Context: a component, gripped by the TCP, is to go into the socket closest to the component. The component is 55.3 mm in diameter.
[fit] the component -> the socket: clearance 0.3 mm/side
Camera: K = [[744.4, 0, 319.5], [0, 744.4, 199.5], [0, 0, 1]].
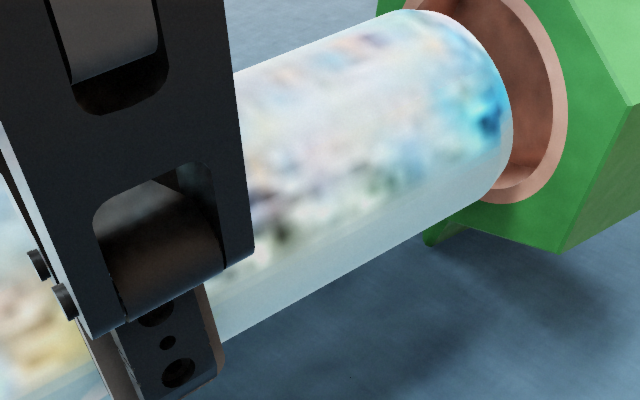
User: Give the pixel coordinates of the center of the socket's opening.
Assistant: (469, 91)
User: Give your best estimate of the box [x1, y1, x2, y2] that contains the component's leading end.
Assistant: [386, 8, 515, 187]
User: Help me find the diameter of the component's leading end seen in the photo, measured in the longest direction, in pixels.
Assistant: 190 px
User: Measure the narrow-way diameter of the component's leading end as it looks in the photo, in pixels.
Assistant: 113 px
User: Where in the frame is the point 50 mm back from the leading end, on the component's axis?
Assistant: (292, 173)
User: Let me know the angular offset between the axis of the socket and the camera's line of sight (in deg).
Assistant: 49°
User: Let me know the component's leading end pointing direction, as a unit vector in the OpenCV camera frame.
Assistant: [0.82, -0.41, 0.40]
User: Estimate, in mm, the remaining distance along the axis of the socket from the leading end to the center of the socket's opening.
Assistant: 5 mm
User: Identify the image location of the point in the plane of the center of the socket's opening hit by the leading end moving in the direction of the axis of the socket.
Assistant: (458, 96)
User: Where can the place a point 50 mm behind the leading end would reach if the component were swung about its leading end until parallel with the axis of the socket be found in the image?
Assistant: (291, 160)
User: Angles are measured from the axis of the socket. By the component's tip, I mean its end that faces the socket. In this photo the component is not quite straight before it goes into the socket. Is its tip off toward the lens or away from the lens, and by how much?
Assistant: Toward the lens, 3°
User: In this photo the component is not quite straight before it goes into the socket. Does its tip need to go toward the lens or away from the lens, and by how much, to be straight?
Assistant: Away from the lens, 3°
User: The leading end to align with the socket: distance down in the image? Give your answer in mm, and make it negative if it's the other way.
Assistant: 0
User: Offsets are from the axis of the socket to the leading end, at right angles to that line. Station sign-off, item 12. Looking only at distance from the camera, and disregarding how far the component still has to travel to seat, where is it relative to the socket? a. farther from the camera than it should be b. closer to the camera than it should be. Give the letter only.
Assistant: a
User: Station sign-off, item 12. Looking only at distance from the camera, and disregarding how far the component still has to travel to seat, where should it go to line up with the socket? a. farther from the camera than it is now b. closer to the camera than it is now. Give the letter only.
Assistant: b
